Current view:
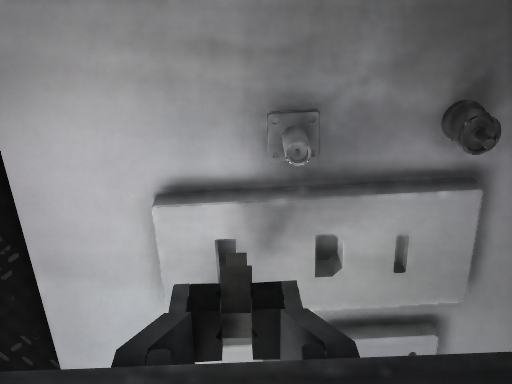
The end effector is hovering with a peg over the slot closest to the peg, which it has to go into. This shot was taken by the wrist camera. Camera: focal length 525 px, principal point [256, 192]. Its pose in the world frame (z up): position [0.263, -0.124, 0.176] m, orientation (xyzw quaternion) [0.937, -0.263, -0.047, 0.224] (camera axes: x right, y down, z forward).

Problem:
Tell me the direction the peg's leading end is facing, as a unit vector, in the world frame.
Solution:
[0.01, 0.01, -1.00]

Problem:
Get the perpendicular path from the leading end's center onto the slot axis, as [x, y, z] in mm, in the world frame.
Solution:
[-5.0, -0.9, 0.0]

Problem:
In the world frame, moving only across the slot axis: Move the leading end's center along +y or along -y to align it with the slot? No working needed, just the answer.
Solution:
-y

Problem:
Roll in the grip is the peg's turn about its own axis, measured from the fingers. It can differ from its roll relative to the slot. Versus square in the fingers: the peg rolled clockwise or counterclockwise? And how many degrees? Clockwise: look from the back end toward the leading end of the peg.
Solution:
clockwise, 1 deg

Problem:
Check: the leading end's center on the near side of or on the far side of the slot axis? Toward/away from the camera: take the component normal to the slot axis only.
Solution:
near side

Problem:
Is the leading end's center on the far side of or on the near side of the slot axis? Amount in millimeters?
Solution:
near side, 3.5 mm

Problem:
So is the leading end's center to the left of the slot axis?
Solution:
no

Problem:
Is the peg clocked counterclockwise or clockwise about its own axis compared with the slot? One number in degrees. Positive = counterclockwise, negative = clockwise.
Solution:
-2

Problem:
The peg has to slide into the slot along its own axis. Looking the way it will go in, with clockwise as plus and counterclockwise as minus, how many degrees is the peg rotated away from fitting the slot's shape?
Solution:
+2°

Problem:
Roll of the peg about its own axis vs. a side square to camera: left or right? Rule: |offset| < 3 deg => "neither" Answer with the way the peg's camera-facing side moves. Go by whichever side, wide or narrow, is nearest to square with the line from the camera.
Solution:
neither

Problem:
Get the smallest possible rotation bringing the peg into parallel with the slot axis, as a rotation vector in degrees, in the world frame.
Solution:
[-1, 1, 0]

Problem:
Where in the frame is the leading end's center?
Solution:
[237, 274]

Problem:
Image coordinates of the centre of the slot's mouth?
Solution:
[226, 261]

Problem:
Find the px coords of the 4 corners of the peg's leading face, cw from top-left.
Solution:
[226, 252], [246, 252], [247, 296], [227, 296]

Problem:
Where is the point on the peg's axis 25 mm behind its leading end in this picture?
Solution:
[236, 324]

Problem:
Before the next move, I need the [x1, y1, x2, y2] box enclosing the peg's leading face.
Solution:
[226, 252, 247, 296]

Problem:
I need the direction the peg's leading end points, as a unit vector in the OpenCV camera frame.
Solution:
[-0.03, -0.46, 0.89]

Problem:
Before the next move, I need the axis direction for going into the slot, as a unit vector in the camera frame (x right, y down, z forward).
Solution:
[-0.03, -0.44, 0.90]

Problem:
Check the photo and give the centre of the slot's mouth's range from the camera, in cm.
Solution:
19.5 cm

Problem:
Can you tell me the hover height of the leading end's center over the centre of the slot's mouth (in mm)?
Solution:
13.0 mm

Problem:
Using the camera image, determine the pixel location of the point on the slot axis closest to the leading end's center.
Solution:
[226, 283]

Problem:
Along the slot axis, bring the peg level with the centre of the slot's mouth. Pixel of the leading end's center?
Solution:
[237, 254]

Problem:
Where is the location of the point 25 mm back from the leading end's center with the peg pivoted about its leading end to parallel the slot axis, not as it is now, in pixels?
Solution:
[236, 323]

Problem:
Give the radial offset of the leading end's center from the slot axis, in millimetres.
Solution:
5.1 mm
